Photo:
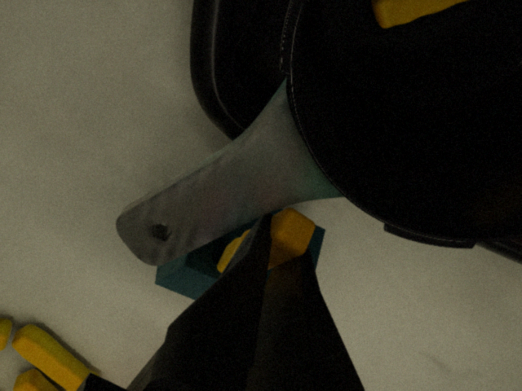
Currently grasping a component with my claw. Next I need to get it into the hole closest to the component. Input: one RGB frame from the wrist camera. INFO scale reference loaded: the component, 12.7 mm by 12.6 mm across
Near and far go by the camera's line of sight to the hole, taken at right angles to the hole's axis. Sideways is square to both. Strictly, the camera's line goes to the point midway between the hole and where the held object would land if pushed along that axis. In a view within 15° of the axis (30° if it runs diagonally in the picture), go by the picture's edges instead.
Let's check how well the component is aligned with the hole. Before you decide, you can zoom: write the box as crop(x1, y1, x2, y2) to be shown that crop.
crop(170, 200, 280, 310)
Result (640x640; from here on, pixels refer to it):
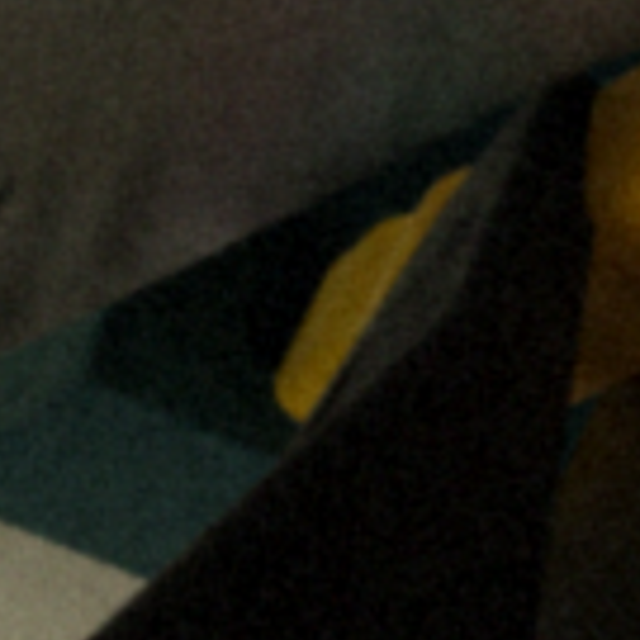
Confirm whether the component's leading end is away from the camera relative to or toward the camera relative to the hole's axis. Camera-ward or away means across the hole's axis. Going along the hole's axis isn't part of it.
toward
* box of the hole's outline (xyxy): [236, 164, 475, 428]
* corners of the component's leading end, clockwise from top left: [327, 260], [458, 341], [390, 485], [256, 404]
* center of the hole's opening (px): [358, 295]
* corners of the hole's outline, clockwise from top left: [297, 164], [475, 244], [419, 428], [236, 349]
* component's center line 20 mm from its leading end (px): [486, 303]
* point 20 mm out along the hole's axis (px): [484, 221]
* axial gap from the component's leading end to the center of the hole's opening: 2 mm
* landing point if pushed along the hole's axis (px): [347, 379]
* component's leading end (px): [358, 372]
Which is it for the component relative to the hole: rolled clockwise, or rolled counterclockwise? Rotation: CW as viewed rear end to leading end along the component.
clockwise
